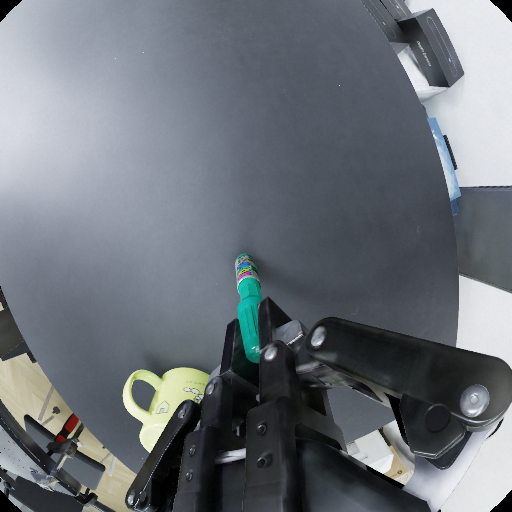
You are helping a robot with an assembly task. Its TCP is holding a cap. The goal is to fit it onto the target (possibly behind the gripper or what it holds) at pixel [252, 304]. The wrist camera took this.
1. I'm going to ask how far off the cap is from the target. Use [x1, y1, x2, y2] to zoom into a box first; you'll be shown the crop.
[220, 260, 320, 360]
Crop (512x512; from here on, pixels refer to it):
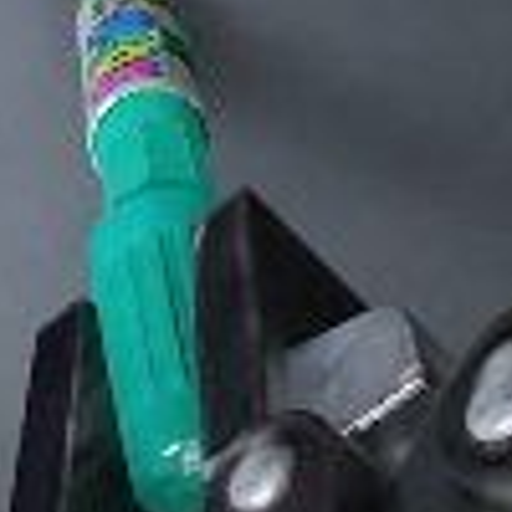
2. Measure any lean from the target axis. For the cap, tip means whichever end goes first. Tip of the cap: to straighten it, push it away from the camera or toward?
Away
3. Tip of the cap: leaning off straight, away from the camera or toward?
Toward
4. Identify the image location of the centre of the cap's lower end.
(166, 245)
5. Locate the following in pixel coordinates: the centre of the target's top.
(165, 229)
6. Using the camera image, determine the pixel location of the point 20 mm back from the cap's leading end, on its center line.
(195, 388)
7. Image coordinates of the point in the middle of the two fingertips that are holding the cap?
(201, 325)
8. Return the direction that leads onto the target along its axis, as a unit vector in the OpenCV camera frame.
[-0.08, -0.18, 0.98]
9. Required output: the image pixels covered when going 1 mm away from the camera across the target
8.3
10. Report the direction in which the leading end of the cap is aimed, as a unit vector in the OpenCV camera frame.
[-0.15, -0.53, 0.84]
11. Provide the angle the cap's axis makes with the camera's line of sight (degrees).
45°
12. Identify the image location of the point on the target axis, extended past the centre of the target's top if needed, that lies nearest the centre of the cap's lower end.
(167, 242)
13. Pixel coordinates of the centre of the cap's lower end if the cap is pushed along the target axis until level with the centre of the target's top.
(164, 233)
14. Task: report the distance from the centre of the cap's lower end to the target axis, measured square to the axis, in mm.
0 mm
